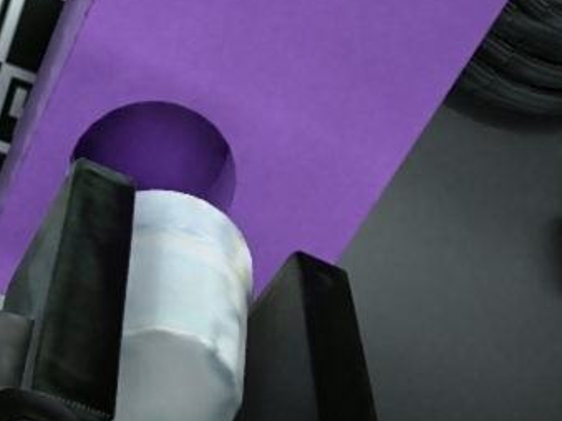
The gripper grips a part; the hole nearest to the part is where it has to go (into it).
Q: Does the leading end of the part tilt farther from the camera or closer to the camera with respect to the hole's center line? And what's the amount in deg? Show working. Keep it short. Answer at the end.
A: If it were straight, the part would be seen about 33° from end-on
It's seen about 34° from end-on
Its tail end leans 34 - 33 = 1° farther from the camera, so its leading end points closer to the camera
Answer: 1° closer

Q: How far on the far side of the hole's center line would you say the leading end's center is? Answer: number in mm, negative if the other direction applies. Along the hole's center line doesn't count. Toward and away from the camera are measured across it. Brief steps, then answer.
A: Leading end at (154, 273), hole at (151, 181)
Gap along the axis ≈ 32.6 mm
Pushed straight in, it lands at (152, 161)
Its miss has a component of 19.6 px closer to the camera
Scale that way ≈ 5.67 px/mm
Offset = 19.6 / 5.67 = 3.5 mm
Answer: -3.5

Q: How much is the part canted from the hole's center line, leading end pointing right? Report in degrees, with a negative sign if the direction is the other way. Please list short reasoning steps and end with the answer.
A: Leading end at (154, 273)
20 mm back along its center line: (153, 375)
If it were straight, that would be at (156, 372)
The difference has a component of 2.4 px left
At about 9.18 px/mm, that's 2.4 / 9.18 = 0.3 mm
Its tail end leans asin(0.3 / 20) = 1° that way, so its leading end points right
Answer: 1
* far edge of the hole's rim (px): (152, 255)
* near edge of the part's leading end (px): (153, 186)
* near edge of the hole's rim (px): (150, 100)
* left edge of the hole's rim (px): (65, 182)
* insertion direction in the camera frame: [-0.01, -0.50, 0.87]
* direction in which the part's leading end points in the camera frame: [0.00, -0.51, 0.86]
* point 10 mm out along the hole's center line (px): (151, 211)
